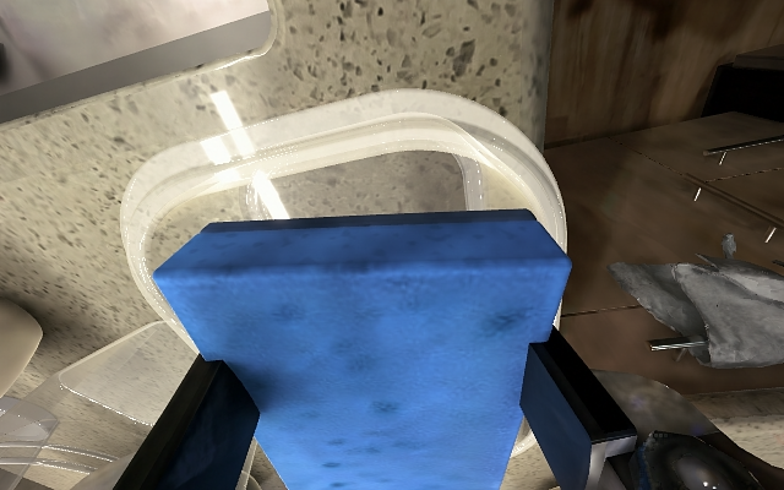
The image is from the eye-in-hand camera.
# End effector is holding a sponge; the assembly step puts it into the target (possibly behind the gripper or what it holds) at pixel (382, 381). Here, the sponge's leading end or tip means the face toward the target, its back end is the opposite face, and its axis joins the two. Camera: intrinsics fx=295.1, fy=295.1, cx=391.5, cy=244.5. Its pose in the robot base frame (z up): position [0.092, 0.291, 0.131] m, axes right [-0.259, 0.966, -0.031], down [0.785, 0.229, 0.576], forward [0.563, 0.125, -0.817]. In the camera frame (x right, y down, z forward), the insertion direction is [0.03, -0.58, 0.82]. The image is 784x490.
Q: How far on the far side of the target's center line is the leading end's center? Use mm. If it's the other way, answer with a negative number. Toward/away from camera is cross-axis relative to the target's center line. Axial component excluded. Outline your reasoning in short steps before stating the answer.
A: Leading end at (383, 367), target at (382, 381)
Gap along the axis ≈ 9.4 mm
Pushed straight in, it lands at (384, 342)
Its miss has a component of 39.2 px towards the camera
Scale that way ≈ 1.58 px/mm
Offset = 39.2 / 1.58 = 24.8 mm
=> -24.8

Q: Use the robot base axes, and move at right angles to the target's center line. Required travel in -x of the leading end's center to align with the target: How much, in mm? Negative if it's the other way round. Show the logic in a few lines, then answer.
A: Move right ≈ 0.0 mm, along [-0.21, 0.98, 0.00]
Move away from the camera ≈ 24.9 mm, along [0.98, 0.21, 0.00]
x: 0.0 × -0.21 + 24.9 × 0.98 = 24.4 mm
=> -24.4

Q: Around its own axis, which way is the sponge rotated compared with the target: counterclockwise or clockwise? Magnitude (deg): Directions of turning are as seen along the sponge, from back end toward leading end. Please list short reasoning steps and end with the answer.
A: Across its leading end, its midline runs from (274, 368) to (498, 366)
Matched to the target, that would run from (280, 379) to (498, 353)
So it's rolled about 10° clockwise
=> Clockwise, 10°

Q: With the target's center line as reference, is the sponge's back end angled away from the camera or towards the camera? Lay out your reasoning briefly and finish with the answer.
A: If it were straight, the sponge would be seen about 58° from end-on
It's seen about 55° from end-on
Its back end leans 58 - 55 = 3° towards the camera, so its leading end points away from the camera
=> Towards

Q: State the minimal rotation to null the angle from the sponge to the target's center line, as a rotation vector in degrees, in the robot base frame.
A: [-1, 2, 0]

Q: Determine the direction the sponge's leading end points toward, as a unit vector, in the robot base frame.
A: [0.04, 0.02, -1.00]

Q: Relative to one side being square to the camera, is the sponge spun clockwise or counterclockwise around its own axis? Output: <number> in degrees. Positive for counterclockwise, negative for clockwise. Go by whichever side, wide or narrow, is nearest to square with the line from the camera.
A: 7

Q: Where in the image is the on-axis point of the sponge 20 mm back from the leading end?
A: (378, 434)

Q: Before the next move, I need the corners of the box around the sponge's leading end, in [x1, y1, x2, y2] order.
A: [206, 205, 531, 449]

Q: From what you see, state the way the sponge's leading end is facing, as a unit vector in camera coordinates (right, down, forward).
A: [0.04, -0.54, 0.84]

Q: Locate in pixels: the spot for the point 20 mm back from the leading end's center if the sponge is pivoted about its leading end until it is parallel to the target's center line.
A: (379, 436)
